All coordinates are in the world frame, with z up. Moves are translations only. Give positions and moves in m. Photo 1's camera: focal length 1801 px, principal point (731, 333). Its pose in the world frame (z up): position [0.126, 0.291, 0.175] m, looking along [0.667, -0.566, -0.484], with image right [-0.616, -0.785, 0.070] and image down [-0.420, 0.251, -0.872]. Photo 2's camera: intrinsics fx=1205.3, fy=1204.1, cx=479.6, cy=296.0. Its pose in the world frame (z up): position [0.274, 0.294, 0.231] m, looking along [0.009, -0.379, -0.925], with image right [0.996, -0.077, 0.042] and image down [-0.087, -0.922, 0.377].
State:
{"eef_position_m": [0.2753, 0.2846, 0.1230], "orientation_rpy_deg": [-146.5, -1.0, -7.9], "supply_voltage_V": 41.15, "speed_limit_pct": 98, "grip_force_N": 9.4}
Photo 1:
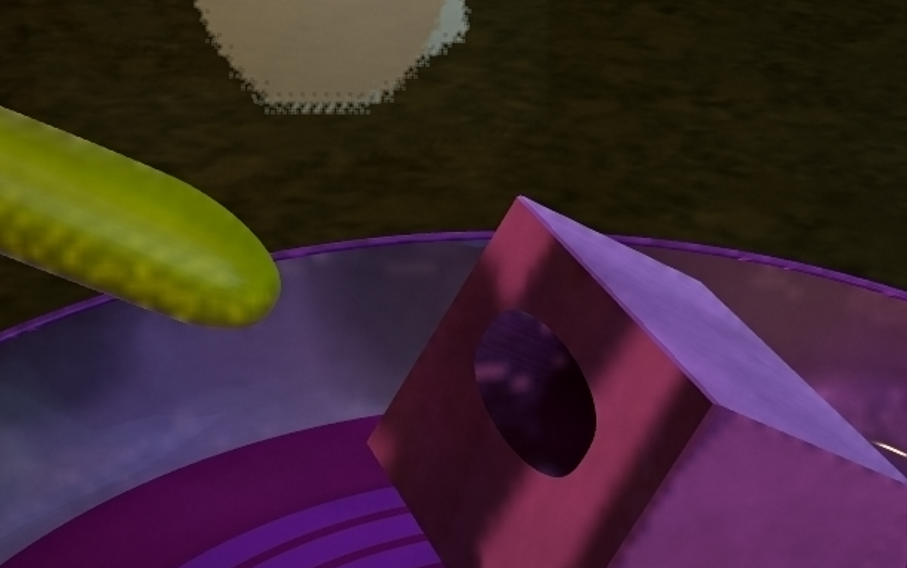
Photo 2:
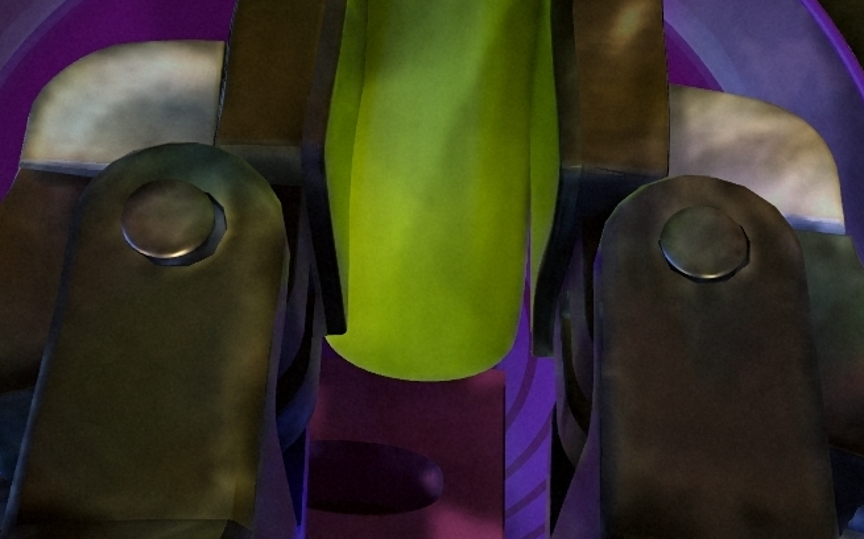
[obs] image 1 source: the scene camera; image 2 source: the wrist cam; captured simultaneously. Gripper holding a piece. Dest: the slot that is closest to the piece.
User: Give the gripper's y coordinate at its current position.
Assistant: 0.2846 m

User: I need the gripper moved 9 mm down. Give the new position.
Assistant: [0.2753, 0.2846, 0.1140]

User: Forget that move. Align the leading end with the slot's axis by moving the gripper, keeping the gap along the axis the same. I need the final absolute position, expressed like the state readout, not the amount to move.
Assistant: [0.2680, 0.2848, 0.1246]
